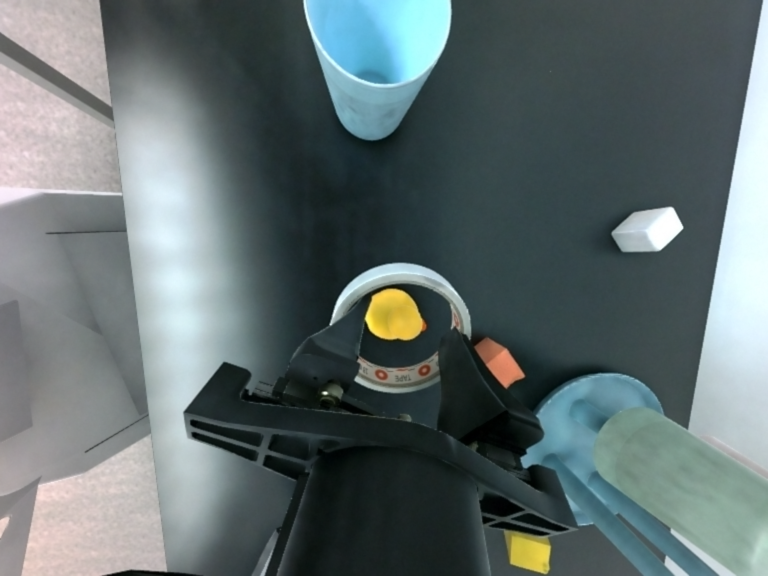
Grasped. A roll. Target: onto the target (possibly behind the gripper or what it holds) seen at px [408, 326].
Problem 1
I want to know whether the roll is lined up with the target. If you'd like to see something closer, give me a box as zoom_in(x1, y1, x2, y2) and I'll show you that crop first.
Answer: zoom_in(280, 270, 480, 470)
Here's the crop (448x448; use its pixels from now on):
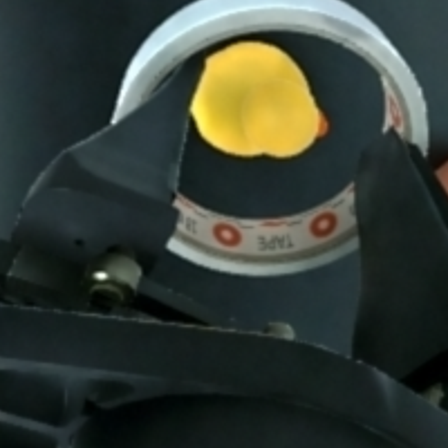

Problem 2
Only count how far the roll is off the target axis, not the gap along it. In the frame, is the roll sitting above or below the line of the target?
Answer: Above

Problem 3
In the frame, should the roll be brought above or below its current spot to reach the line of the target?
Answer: Below

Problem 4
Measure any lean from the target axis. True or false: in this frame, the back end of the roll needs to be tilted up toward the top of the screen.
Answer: True
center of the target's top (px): [288, 126]
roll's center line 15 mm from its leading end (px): [269, 150]
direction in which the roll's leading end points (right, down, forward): [-0.04, -0.40, 0.92]
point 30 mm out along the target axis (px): [312, 155]
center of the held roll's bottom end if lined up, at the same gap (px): [301, 142]
